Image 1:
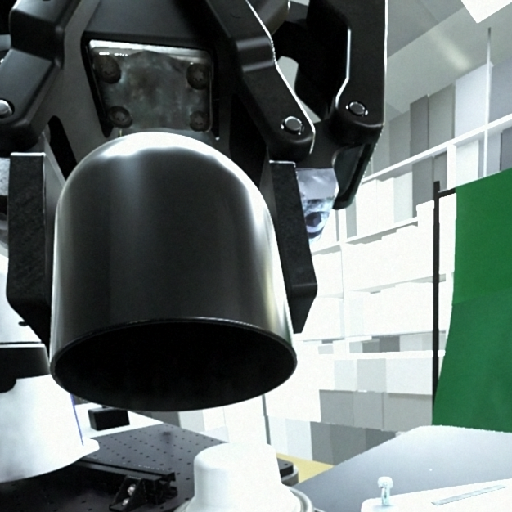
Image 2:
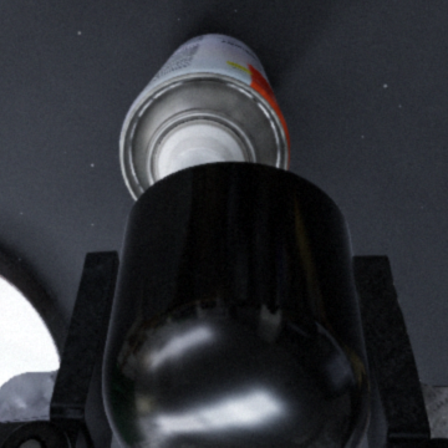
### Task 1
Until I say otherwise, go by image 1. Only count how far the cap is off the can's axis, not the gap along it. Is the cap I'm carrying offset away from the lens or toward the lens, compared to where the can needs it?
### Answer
It's offset away from the lens.
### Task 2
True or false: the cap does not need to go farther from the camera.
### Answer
True
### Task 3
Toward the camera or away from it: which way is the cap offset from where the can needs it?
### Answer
Away
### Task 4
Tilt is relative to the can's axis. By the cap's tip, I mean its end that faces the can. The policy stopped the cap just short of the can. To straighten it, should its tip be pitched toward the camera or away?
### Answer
Its tip should be pitched away from the camera.
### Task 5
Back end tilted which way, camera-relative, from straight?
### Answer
Away from the camera.
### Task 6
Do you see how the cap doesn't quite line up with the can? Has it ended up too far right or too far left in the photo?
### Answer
It's ended up too far left.
